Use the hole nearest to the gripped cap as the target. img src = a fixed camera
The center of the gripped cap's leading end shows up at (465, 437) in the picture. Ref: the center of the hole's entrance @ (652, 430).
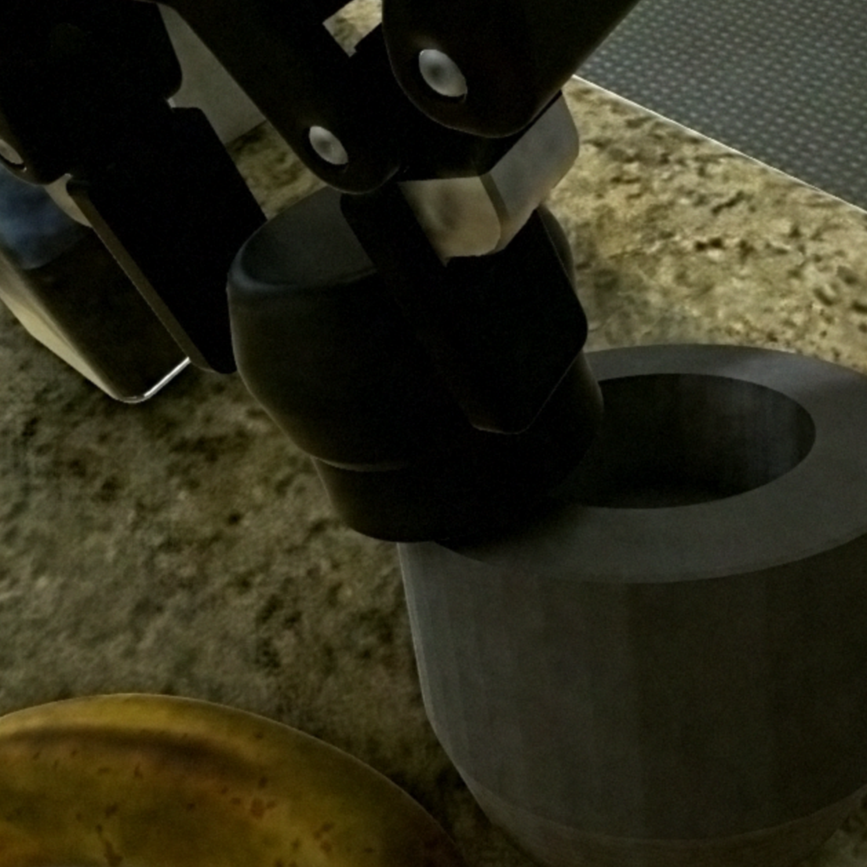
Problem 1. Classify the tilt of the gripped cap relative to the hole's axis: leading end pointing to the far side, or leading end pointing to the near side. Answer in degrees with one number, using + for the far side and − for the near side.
13
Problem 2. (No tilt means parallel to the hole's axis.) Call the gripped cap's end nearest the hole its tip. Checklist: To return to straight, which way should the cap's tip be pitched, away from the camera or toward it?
The tip should be pitched 13° toward the camera.
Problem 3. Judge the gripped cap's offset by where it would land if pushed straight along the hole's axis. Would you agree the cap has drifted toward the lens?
Yes
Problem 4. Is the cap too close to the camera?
Yes.
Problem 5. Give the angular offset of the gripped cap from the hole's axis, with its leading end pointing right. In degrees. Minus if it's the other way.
11
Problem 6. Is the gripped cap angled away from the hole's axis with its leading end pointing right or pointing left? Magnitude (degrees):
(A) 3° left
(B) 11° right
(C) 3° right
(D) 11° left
B
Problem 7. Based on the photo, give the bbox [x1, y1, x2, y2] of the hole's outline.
[495, 373, 816, 508]
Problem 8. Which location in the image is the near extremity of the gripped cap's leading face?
(468, 535)
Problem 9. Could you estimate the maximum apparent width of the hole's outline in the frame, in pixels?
321
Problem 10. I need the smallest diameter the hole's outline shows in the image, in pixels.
134
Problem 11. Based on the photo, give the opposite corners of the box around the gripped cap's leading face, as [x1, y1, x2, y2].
[329, 352, 603, 543]
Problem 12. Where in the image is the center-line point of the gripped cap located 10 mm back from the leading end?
(444, 390)
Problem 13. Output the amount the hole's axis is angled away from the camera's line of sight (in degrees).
66
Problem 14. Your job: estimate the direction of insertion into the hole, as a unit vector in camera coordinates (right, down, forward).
[0.10, 0.95, 0.30]
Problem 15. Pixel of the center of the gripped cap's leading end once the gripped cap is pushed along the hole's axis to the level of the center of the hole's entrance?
(470, 479)
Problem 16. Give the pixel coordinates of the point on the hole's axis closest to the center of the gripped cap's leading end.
(649, 391)
